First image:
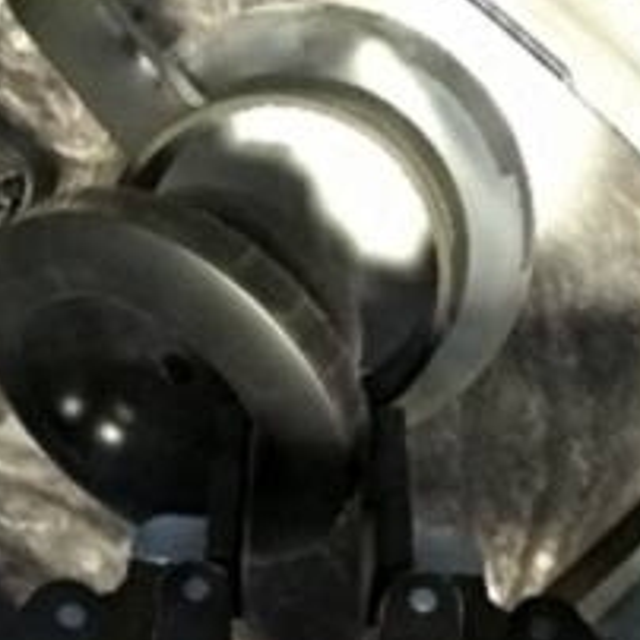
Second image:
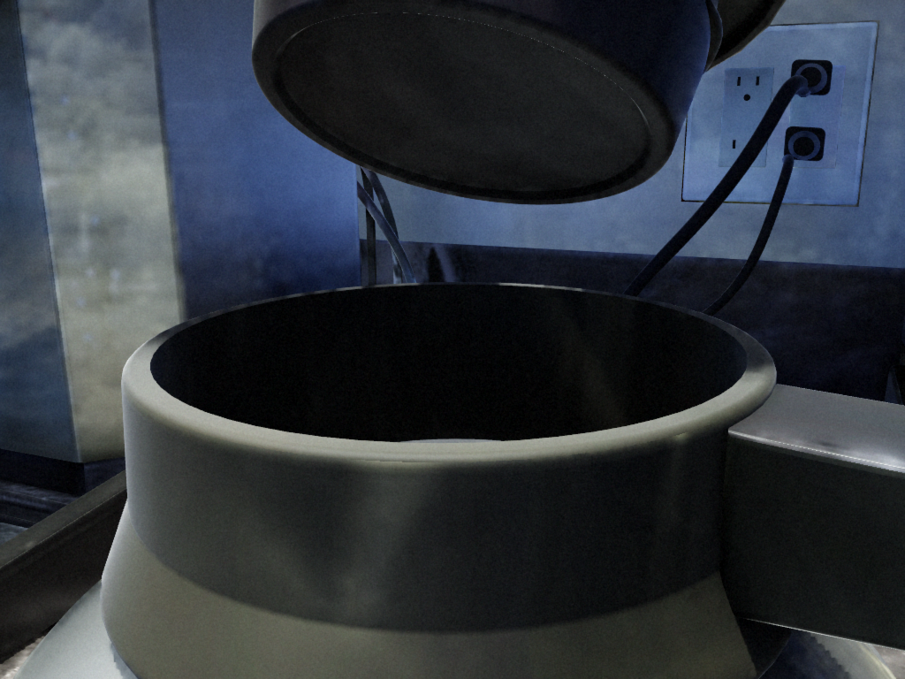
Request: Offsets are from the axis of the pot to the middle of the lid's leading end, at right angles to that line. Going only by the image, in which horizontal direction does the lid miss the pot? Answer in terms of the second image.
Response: Rightward
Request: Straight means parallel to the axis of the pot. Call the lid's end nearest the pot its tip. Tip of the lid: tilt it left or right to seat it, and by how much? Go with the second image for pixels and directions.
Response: Right by 12°
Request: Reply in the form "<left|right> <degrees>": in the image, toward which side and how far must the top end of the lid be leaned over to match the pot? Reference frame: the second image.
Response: left 12
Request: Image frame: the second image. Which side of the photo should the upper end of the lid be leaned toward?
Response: The left.
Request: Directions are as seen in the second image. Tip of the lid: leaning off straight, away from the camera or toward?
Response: Toward
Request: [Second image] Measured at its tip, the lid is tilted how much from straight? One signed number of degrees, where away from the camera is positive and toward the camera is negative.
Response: -26°
